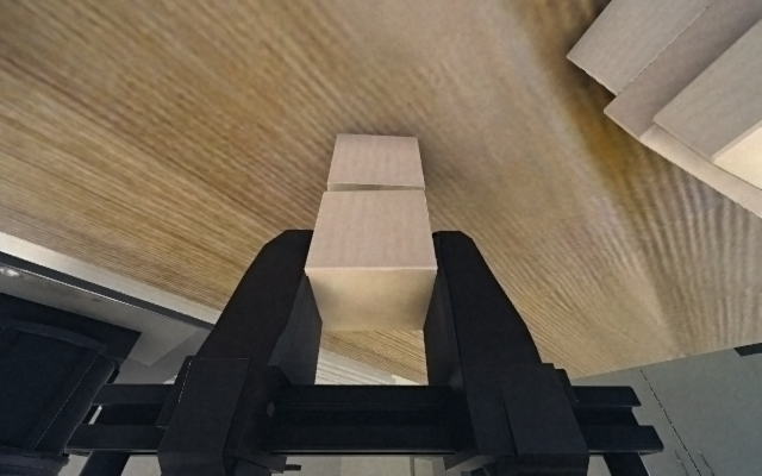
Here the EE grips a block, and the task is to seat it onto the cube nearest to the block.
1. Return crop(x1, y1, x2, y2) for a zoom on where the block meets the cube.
crop(260, 130, 470, 340)
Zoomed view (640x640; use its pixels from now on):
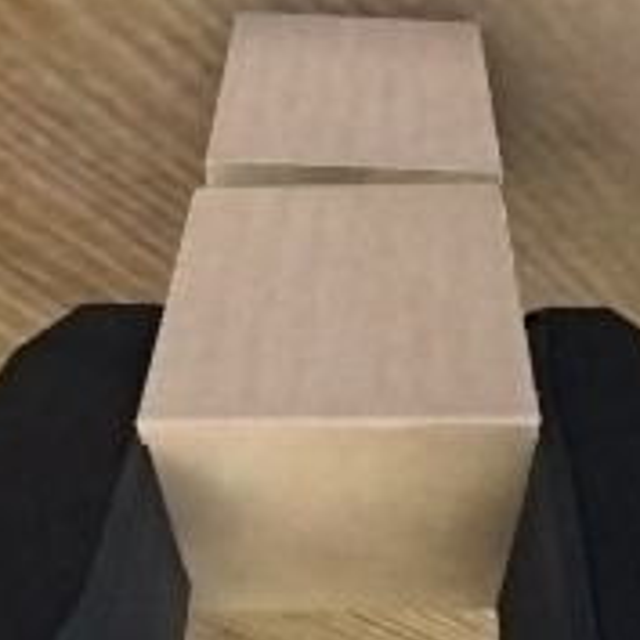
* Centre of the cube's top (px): (350, 275)
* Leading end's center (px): (351, 290)
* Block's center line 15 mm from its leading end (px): (349, 401)
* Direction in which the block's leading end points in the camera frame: [0.00, -0.73, 0.69]
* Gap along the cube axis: 4.3 mm
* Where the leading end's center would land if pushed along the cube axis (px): (352, 263)

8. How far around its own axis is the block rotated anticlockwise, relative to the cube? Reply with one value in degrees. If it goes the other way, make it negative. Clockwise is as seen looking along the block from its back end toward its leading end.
4

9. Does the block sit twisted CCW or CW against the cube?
It sits twisted 4° CCW.

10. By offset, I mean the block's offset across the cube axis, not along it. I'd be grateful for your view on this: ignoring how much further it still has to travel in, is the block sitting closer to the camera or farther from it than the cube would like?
closer

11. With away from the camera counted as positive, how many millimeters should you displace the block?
1.9 mm

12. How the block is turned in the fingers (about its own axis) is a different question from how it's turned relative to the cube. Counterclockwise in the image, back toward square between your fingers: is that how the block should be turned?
No

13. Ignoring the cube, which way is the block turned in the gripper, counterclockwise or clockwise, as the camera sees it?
It's turned counterclockwise in the gripper.
